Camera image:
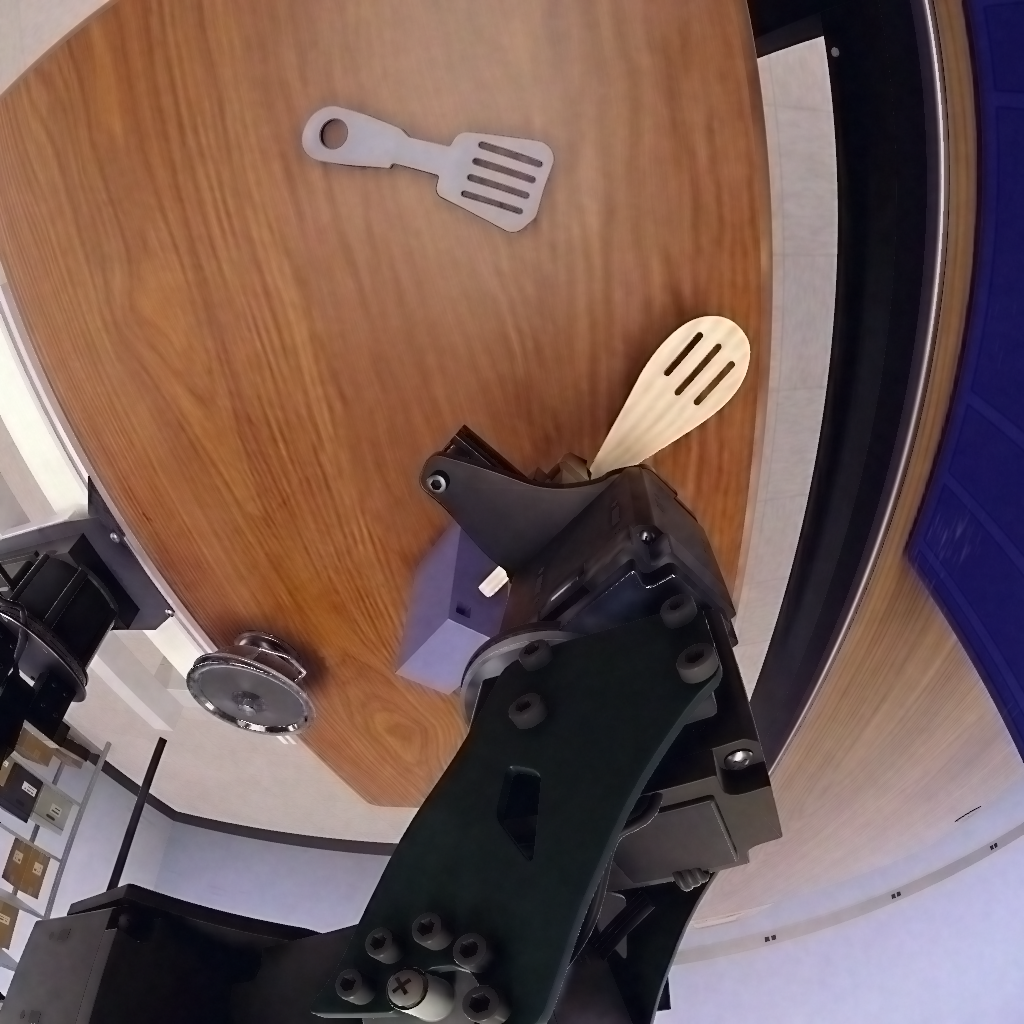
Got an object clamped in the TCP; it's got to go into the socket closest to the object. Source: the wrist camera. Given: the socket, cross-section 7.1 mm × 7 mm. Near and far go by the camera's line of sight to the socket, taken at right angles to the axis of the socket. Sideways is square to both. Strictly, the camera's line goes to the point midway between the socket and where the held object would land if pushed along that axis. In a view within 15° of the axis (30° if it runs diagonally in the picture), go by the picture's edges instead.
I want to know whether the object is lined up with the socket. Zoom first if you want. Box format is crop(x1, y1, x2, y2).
crop(440, 530, 540, 630)
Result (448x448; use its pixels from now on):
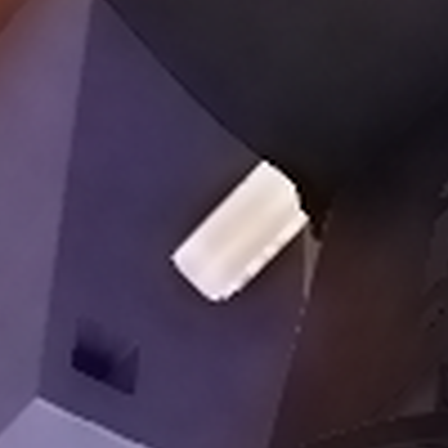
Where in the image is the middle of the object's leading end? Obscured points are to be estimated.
(204, 274)
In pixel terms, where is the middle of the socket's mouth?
(106, 354)
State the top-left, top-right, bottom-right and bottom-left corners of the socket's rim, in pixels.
(78, 312), (140, 342), (134, 397), (71, 368)
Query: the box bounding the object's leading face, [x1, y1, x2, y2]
[167, 240, 240, 308]
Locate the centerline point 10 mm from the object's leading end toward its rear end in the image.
(267, 209)
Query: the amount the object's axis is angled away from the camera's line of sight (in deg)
57.0
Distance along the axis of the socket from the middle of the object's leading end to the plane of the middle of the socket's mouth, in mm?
10 mm
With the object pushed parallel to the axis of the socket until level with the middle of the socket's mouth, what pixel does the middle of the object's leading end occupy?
(149, 329)
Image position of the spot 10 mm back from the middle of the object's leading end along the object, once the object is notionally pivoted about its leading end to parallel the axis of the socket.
(263, 213)
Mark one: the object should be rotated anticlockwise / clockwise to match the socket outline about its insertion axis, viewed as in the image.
anticlockwise
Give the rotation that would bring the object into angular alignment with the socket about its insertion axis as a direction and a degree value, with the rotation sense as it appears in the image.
anticlockwise 33.7 deg
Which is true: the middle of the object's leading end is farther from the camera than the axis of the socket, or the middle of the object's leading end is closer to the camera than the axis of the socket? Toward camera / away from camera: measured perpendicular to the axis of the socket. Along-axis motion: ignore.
farther
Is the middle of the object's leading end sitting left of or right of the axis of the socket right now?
right
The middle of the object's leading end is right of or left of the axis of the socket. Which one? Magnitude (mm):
1 mm right
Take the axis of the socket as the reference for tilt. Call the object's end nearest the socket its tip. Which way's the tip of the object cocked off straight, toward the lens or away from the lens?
Toward
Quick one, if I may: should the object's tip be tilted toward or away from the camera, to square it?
Away
